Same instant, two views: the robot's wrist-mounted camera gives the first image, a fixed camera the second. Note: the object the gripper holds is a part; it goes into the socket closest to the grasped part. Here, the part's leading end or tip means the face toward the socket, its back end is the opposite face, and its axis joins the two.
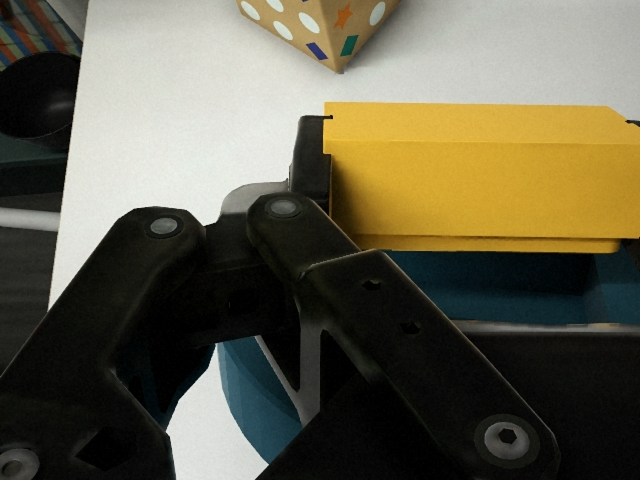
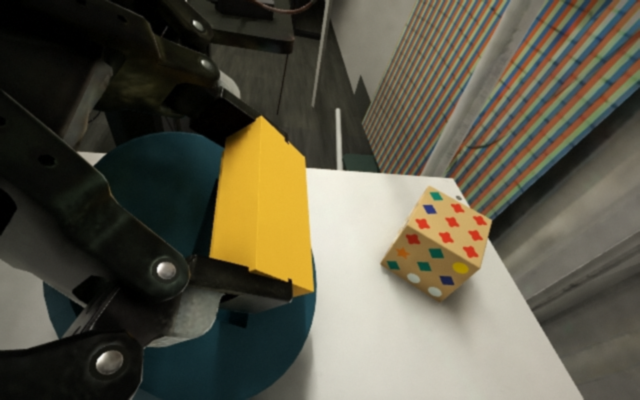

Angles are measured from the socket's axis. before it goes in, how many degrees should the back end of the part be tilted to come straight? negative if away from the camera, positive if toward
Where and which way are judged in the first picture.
+10°
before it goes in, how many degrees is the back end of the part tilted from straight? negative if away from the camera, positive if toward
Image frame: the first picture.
-10°
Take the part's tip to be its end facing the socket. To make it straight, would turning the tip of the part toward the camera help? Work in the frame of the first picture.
No
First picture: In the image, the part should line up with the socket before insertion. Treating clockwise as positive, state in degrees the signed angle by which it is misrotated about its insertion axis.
-9°
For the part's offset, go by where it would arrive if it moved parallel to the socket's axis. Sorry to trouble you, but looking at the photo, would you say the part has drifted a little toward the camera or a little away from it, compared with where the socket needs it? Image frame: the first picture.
toward
